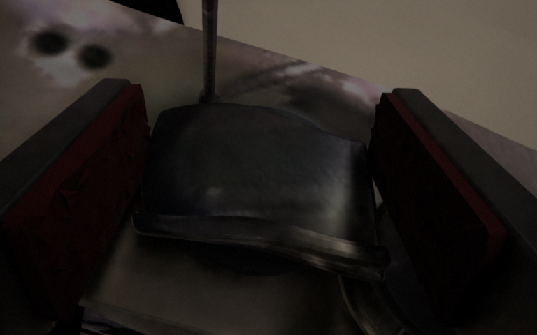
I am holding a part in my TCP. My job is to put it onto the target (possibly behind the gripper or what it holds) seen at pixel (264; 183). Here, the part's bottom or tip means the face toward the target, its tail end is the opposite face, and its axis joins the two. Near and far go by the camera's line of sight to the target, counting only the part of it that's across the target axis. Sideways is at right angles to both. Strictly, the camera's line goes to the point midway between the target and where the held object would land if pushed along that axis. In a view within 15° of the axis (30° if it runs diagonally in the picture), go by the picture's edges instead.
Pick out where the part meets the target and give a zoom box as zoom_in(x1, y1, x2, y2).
zoom_in(80, 0, 410, 330)
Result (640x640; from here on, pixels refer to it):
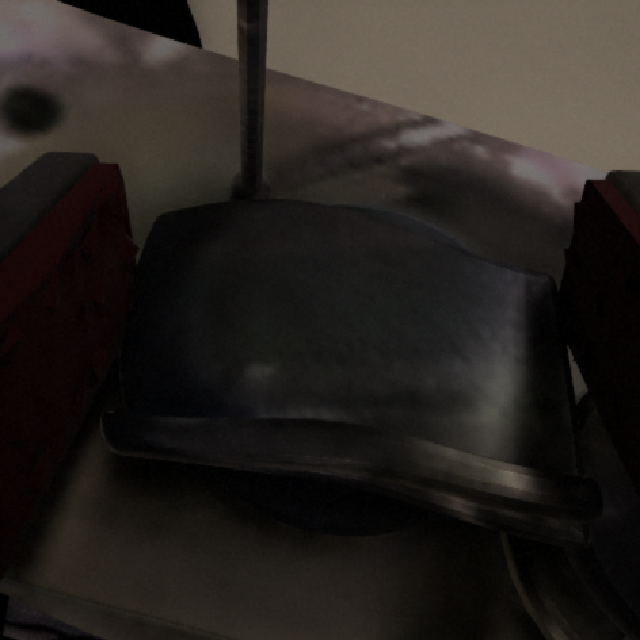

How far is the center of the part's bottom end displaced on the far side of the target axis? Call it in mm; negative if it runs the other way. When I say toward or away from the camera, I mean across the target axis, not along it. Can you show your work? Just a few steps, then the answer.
Bottom at [357, 347], target at [358, 356]
Gap along the axis ≈ 4.8 mm
Pushed straight on, it lands at [351, 357]
Its miss has a component of 4.2 px towards the camera
Scale that way ≈ 8.49 px/mm
Offset = 4.2 / 8.49 = 0.5 mm
Final answer: -0.5

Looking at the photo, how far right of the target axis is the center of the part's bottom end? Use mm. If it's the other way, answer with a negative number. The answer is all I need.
-0.6

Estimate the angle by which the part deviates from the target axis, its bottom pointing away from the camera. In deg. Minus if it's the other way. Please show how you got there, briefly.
Bottom at [357, 347]
10 mm back along its center line: [359, 304]
If it were straight, that would be at [371, 321]
The difference has a component of 9.1 px away from the camera
At about 10.13 px/mm, that's 9.1 / 10.13 = 0.9 mm
Its tail end leans asin(0.9 / 10) = 5° that way, so its bottom points towards the camera
Final answer: -5
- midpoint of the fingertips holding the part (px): [352, 244]
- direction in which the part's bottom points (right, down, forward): [-0.03, 0.43, 0.90]
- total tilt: 11°
